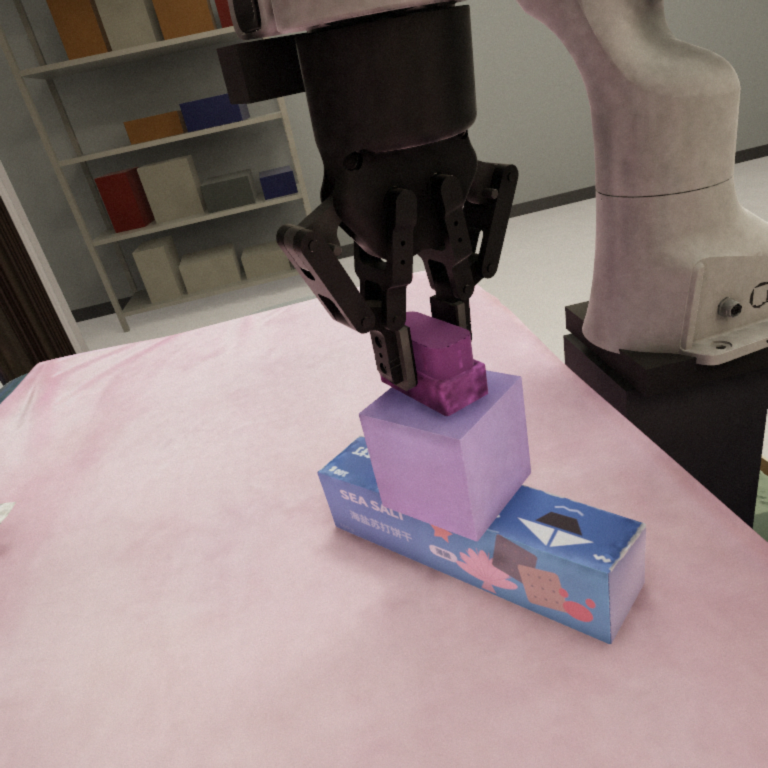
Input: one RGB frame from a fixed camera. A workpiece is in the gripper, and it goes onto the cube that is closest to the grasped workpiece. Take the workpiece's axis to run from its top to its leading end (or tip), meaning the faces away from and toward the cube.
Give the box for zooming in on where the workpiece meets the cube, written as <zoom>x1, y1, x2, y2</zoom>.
<zoom>210, 190, 560, 540</zoom>
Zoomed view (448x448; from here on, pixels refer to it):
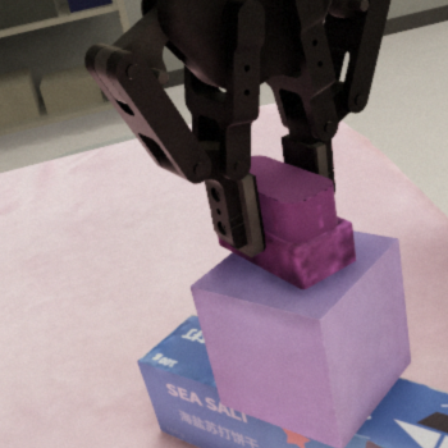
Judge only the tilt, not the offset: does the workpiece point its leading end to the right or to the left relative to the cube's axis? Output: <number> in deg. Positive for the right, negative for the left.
-1
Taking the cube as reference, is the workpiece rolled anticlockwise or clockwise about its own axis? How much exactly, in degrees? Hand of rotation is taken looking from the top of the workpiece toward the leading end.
Clockwise, 17°
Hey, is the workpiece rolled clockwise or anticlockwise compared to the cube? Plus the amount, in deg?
Clockwise, 17°
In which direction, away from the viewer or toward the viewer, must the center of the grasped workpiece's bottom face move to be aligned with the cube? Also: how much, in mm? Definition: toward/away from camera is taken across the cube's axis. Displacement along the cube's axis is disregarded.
Toward, 5.2 mm
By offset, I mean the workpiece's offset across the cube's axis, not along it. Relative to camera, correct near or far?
Near
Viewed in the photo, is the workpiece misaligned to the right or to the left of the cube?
Left
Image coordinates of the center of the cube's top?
[295, 261]
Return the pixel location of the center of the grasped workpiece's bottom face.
[284, 251]
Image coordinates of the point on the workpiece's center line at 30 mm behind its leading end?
[274, 192]
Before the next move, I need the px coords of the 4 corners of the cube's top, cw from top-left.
[186, 286], [275, 216], [402, 236], [320, 319]
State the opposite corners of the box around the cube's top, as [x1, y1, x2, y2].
[186, 216, 402, 319]
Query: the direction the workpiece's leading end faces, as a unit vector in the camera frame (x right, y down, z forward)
[0.18, 0.86, 0.48]
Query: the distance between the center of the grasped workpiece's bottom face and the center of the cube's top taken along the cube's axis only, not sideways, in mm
2.8 mm
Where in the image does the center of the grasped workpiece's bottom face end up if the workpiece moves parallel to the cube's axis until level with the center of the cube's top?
[285, 257]
